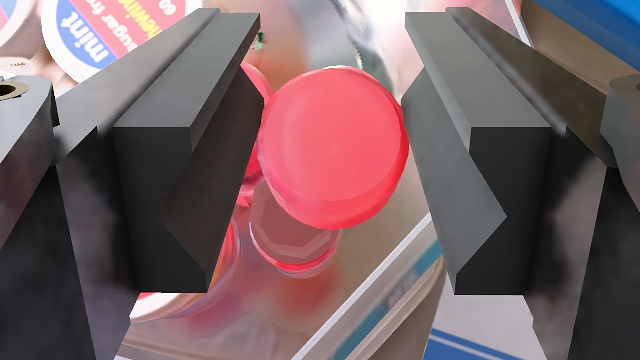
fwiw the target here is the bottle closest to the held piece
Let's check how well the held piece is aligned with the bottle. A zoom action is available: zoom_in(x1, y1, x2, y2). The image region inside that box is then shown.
zoom_in(230, 40, 480, 290)
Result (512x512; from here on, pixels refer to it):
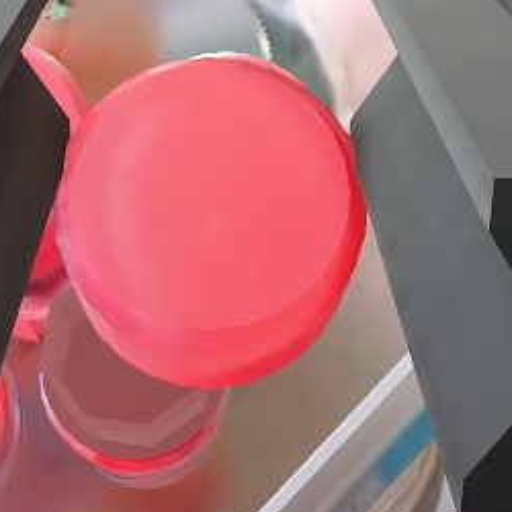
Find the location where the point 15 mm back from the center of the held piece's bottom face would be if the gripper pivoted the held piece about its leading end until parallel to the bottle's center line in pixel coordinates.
(213, 214)
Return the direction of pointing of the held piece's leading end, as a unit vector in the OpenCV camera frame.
[0.02, 0.24, 0.97]
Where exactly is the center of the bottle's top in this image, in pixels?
(128, 347)
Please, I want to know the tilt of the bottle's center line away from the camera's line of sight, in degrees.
9
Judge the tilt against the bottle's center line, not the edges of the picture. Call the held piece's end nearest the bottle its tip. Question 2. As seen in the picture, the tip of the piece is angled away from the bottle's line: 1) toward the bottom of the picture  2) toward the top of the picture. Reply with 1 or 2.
1
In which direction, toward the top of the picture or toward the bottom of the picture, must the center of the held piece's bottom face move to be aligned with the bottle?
down
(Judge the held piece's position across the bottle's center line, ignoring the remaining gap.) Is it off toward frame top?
Yes
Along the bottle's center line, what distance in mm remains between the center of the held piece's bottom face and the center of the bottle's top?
Can't tell exactly from nearly end-on: probably 31 to 48 mm. A side view would help.
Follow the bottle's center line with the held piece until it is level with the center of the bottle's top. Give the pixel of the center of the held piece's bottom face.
(204, 311)
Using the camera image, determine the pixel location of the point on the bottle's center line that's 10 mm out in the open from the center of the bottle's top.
(124, 335)
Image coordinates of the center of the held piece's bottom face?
(209, 251)
